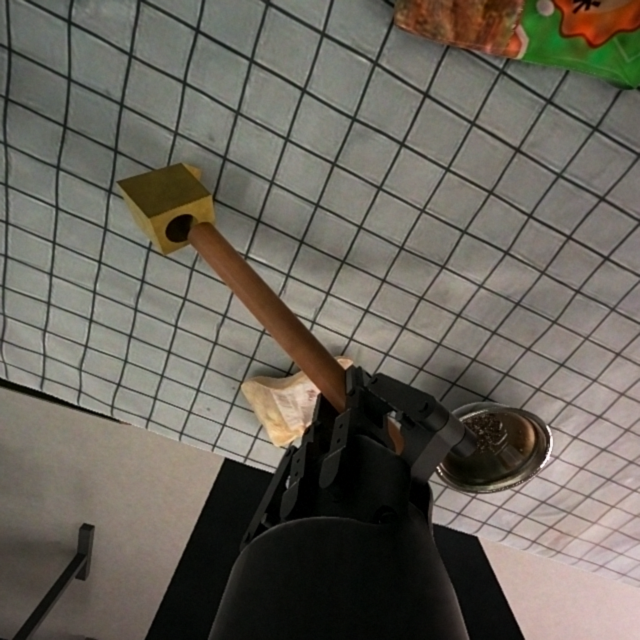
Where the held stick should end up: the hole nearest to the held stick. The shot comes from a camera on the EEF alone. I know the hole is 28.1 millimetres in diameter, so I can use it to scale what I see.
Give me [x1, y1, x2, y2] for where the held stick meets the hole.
[120, 190, 270, 340]
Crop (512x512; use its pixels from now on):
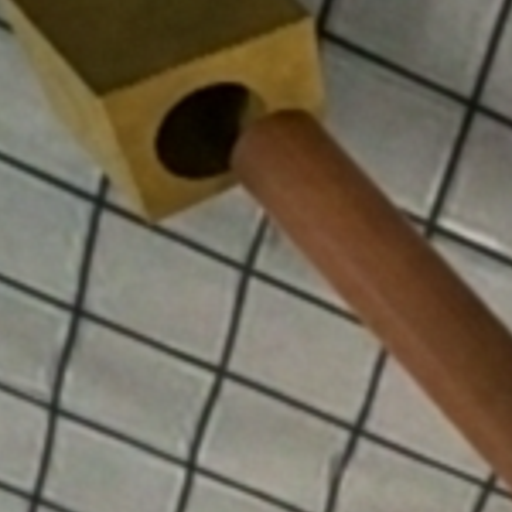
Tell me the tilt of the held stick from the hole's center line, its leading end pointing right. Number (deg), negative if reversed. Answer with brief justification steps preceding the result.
Leading end at (276, 148)
50 mm back along its center line: (398, 284)
If it were straight, that would be at (400, 283)
The difference has a component of 1.6 px left
At about 4.05 px/mm, that's 1.6 / 4.05 = 0.4 mm
Its rear end leans asin(0.4 / 50) = 0° that way
Answer: 0
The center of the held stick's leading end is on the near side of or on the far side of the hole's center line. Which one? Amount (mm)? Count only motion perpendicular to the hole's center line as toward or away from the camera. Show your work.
Leading end at (276, 148), hole at (213, 132)
Gap along the axis ≈ 0.0 mm
Pushed straight in, it lands at (276, 148)
Its miss has a component of 51.3 px to the far side
Scale that way ≈ 2.9 px/mm
Offset = 51.3 / 2.9 = 17.7 mm
Answer: 17.7 mm to the far side
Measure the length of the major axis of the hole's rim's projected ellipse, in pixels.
122
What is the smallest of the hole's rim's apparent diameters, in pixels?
88
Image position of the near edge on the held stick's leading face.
(252, 120)
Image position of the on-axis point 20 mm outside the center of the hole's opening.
(265, 190)
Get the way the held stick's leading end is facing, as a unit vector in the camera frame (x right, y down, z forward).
[-0.67, -0.72, 0.15]
